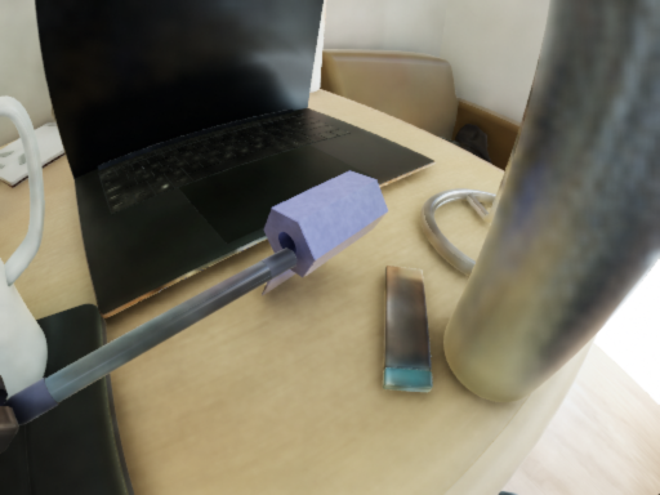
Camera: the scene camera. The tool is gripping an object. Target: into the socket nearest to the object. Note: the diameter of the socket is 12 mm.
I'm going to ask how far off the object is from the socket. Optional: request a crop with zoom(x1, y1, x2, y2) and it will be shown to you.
zoom(210, 190, 340, 320)
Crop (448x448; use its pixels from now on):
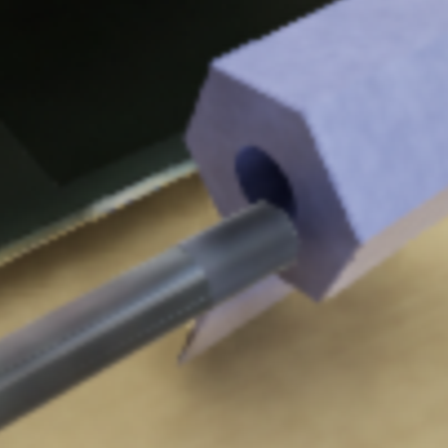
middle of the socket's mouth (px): (264, 187)
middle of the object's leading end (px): (279, 230)
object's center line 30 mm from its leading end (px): (89, 335)
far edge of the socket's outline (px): (246, 199)
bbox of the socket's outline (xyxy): [234, 145, 296, 228]
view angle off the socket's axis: 60 degrees
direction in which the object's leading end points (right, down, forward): [0.65, -0.38, 0.66]
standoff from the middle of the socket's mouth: 2.4 mm
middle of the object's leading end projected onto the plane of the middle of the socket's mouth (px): (293, 222)
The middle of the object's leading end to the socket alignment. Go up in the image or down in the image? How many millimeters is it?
up, 5.8 mm
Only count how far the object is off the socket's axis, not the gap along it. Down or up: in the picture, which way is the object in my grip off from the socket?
down
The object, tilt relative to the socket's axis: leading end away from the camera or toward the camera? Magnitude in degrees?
away, 5 degrees
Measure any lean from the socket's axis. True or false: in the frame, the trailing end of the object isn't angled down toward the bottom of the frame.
True
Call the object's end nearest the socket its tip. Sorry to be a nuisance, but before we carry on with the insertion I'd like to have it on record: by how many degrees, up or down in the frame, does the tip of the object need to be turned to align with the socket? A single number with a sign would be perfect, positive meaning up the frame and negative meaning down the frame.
+3°
